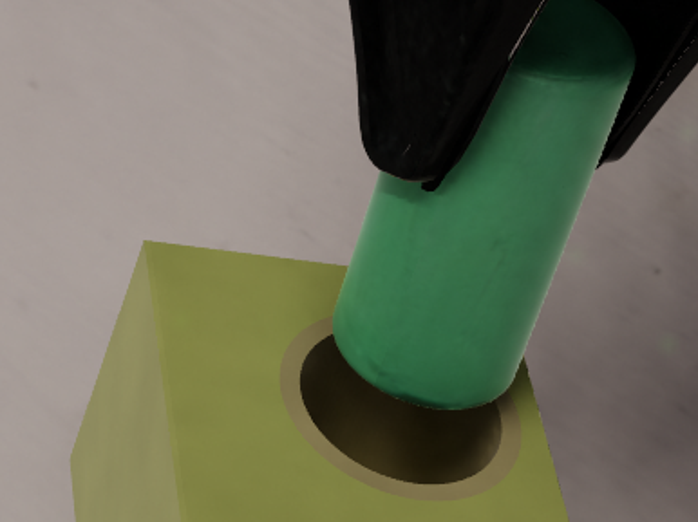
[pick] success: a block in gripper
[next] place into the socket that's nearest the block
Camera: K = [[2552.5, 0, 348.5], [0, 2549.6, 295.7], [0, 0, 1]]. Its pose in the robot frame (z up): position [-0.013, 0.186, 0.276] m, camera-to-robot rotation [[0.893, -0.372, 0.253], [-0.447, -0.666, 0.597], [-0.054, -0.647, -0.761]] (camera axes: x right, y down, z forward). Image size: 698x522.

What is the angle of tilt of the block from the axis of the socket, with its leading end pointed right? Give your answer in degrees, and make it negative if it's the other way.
4
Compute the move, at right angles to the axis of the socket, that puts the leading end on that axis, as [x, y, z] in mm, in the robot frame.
[-7.4, -8.7, 2.5]
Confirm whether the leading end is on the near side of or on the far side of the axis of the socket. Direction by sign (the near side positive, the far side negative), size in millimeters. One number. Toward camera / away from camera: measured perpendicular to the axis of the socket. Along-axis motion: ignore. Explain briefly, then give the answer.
Leading end at [422, 349], socket at [401, 403]
Gap along the axis ≈ 1.8 mm
Pushed straight in, it lands at [418, 357]
Its miss has a component of 48.8 px to the far side
Scale that way ≈ 4.18 px/mm
Offset = 48.8 / 4.18 = 11.7 mm
Final answer: -11.7
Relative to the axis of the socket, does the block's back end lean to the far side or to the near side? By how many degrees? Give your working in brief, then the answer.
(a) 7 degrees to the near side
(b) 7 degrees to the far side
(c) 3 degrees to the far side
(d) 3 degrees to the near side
If it were straight, the block would be seen about 50° from end-on
It's seen about 53° from end-on
Its back end leans 53 - 50 = 3° to the far side, so its leading end points to the near side
Final answer: c
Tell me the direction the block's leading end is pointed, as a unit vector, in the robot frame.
[-0.36, -0.05, -0.93]
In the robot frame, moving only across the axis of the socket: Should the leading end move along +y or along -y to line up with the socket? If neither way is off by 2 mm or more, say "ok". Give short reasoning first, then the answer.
Move right ≈ 0.6 mm, along [0.65, -0.70, -0.29]
Move to the far side ≈ -11.7 mm, along [0.66, 0.71, -0.23]
y: 0.6 × -0.7 + -11.7 × 0.71 = -8.7 mm
Final answer: -y
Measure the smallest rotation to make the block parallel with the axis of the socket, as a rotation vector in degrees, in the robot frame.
[5, 0, -2]
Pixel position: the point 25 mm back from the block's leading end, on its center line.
[466, 225]
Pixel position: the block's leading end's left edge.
[332, 314]
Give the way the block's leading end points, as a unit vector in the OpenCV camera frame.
[-0.25, 0.77, 0.59]
